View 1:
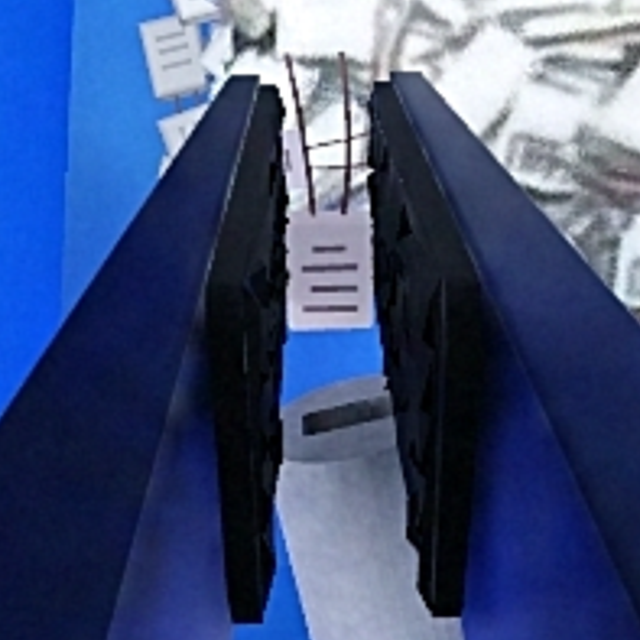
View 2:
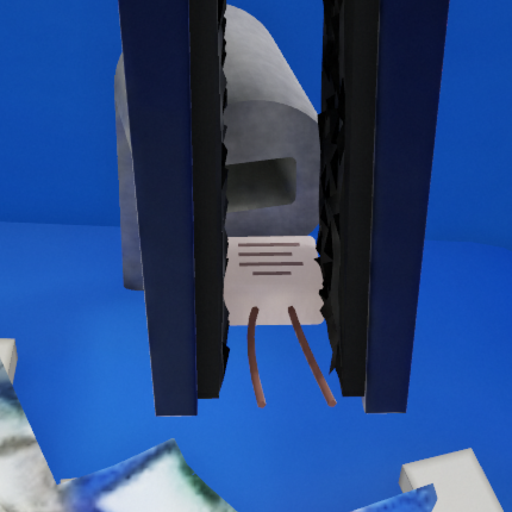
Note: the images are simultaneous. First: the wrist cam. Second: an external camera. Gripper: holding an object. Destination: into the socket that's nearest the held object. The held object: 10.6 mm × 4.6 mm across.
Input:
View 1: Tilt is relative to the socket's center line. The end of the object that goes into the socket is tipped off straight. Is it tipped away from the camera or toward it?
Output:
away
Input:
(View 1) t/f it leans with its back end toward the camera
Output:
true
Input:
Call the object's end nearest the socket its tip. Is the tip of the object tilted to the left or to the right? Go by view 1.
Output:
The tip is tilted to the left.
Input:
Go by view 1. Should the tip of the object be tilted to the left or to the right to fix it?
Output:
The tip should be tilted to the right.
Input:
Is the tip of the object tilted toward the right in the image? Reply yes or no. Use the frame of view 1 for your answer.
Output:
no
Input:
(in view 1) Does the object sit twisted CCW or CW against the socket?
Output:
It sits twisted 2° CW.
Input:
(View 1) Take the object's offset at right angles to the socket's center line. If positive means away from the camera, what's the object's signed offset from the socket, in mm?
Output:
+1.7 mm
